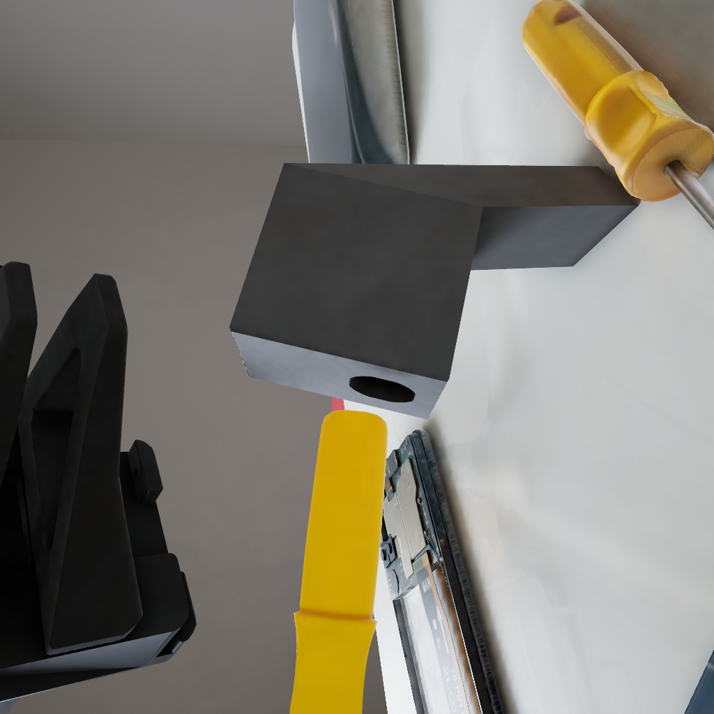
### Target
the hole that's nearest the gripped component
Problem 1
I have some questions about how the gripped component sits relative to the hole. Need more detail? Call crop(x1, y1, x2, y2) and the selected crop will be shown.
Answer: crop(120, 220, 540, 640)
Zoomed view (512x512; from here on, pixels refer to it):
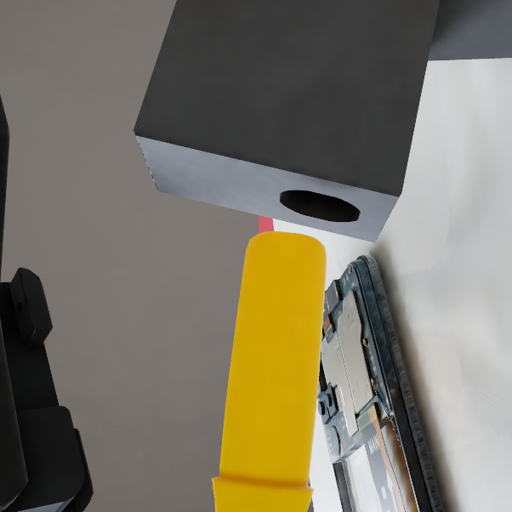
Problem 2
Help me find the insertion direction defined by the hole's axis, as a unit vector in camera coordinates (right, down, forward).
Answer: [0.23, -0.91, 0.34]
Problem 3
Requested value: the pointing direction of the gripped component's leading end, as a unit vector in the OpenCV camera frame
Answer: [0.10, -0.94, 0.32]
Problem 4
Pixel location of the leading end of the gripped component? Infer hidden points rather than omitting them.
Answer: (288, 237)
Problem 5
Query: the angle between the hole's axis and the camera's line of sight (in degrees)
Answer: 72°
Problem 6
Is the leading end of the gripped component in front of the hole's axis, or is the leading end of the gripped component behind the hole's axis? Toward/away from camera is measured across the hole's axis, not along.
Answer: In front
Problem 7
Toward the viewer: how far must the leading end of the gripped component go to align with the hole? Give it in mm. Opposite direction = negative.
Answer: -7.3
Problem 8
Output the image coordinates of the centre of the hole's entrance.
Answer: (319, 206)
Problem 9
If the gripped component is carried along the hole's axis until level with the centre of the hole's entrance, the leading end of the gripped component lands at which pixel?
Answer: (300, 185)
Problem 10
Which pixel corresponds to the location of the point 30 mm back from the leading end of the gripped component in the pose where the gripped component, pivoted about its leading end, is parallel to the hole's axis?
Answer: (231, 469)
